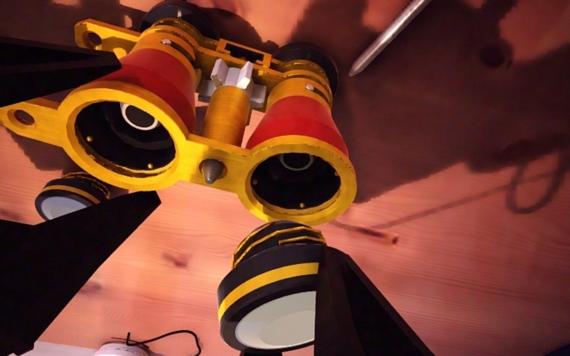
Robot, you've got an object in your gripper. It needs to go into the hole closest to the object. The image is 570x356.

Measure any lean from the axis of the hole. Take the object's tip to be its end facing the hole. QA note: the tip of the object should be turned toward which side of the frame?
Right

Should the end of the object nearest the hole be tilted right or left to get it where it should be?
right

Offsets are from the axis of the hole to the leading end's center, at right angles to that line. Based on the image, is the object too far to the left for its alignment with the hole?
Yes

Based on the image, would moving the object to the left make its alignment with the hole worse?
Yes

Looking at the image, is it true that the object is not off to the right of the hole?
Yes

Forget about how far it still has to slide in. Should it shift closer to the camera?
Yes

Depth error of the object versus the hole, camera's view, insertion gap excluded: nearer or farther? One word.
farther
